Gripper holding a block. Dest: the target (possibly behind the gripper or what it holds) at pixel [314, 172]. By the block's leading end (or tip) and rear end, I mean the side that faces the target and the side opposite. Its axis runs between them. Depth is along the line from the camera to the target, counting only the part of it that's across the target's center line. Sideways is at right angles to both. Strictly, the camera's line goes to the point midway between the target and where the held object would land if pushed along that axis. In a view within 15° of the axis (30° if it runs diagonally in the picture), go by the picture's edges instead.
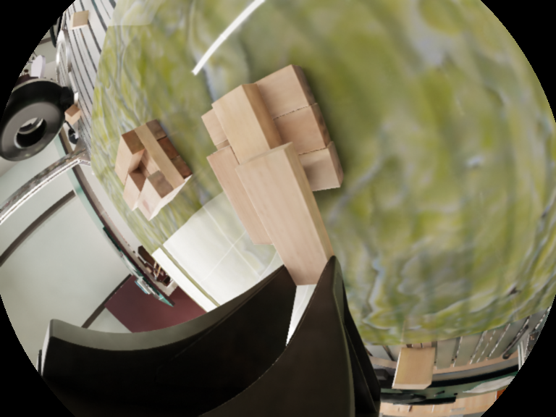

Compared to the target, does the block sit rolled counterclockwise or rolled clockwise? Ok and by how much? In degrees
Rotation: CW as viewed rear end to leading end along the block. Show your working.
Across its leading end, its midline runs from [277, 220] to [319, 211]
Matched to the target, that would run from [277, 220] to [320, 212]
So it's rolled about 2° counterclockwise
Answer: counterclockwise, 2°

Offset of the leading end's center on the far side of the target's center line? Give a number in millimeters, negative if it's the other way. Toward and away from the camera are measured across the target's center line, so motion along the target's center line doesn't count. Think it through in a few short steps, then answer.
Leading end at [298, 216], target at [314, 172]
Gap along the axis ≈ 24.7 mm
Pushed straight on, it lands at [312, 193]
Its miss has a component of 19.4 px away from the camera
Scale that way ≈ 1.41 px/mm
Offset = 19.4 / 1.41 = 13.8 mm
Answer: 13.8

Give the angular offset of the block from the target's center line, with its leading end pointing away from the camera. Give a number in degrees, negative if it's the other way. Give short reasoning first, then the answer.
If it were straight, the block would be seen about 43° from end-on
It's seen about 35° from end-on
Its rear end leans 43 - 35 = 8° towards the camera, so its leading end points away from the camera
Answer: 8

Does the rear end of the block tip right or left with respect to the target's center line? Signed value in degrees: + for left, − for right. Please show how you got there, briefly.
Leading end at [298, 216]
10 mm back along its center line: [293, 227]
If it were straight, that would be at [290, 228]
The difference has a component of 1.9 px right
At about 2.06 px/mm, that's 1.9 / 2.06 = 0.9 mm
Its rear end leans asin(0.9 / 10) = 5° that way, so its leading end points left
Answer: -5
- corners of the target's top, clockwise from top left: [288, 157], [328, 147], [341, 187], [302, 193]
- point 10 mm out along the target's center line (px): [309, 179]
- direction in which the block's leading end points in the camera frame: [0.29, -0.50, 0.82]
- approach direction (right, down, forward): [0.42, -0.55, 0.72]
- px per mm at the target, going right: 1.7
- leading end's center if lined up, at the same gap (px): [300, 192]
